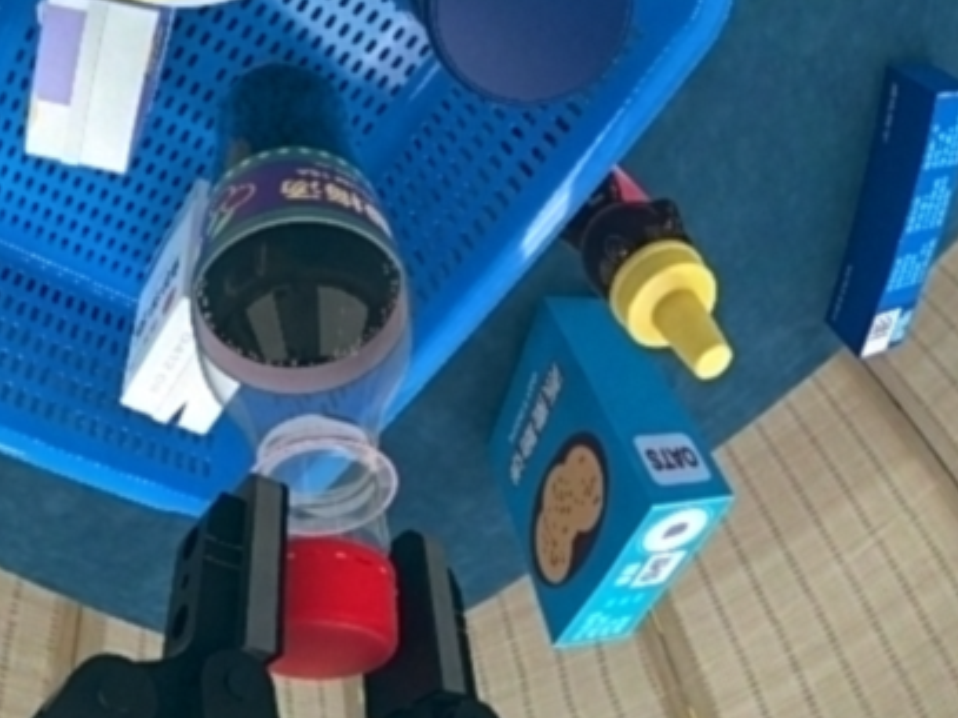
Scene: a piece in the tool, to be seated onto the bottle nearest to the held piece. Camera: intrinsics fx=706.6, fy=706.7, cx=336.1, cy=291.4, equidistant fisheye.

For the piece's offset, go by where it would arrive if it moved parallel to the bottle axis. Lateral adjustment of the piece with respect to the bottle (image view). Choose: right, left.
Right
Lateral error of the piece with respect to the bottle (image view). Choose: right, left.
Left
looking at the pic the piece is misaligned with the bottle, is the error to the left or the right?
to the left
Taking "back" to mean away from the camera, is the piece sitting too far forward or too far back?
too far back
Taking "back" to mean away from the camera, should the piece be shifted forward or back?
forward
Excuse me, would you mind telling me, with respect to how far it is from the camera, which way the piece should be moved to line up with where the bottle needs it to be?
Nearer the camera
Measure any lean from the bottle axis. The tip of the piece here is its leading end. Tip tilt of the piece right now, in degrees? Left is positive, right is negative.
-5°
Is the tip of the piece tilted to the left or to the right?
The tip is tilted to the right.
